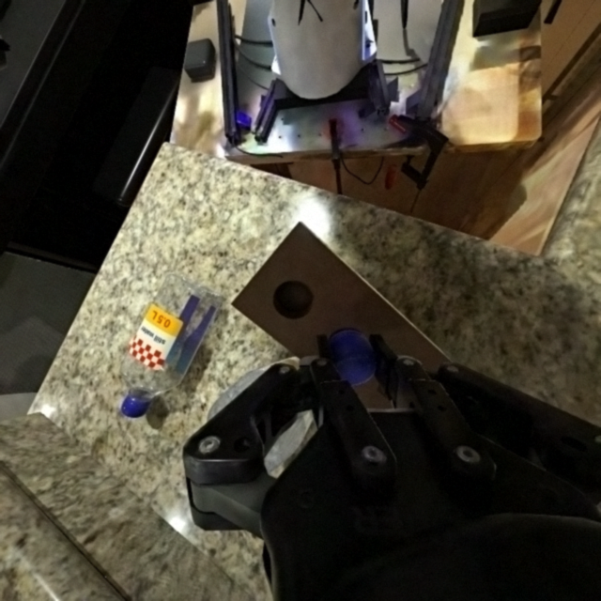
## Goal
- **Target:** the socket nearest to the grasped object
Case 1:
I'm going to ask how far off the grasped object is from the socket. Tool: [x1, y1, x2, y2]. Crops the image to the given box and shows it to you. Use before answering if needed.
[280, 270, 430, 420]
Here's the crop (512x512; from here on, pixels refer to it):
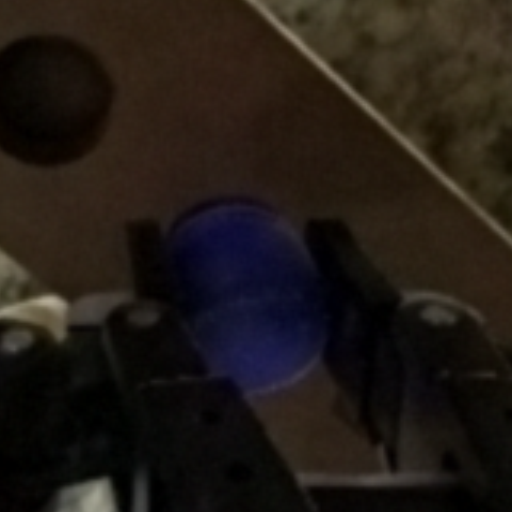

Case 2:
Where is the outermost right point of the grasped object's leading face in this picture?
[300, 244]

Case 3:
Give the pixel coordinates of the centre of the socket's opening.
[227, 256]

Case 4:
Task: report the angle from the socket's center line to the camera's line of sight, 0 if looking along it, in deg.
30°

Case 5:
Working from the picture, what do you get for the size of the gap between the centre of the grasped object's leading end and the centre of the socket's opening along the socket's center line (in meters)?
0.0302 m

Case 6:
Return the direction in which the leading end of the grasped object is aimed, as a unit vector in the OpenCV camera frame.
[0.00, -0.46, 0.89]

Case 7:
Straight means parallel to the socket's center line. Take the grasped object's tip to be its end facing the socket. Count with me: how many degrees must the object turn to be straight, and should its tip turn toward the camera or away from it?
10 degrees, away from the camera.

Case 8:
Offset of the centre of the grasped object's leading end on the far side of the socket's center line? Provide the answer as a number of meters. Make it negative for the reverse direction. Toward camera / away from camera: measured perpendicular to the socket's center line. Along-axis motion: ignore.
-0.0162

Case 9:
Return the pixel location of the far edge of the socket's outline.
[242, 313]

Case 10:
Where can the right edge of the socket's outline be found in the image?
[293, 241]

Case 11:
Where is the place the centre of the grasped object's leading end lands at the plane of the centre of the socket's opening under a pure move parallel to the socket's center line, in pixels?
[212, 197]

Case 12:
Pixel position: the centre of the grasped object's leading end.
[229, 260]
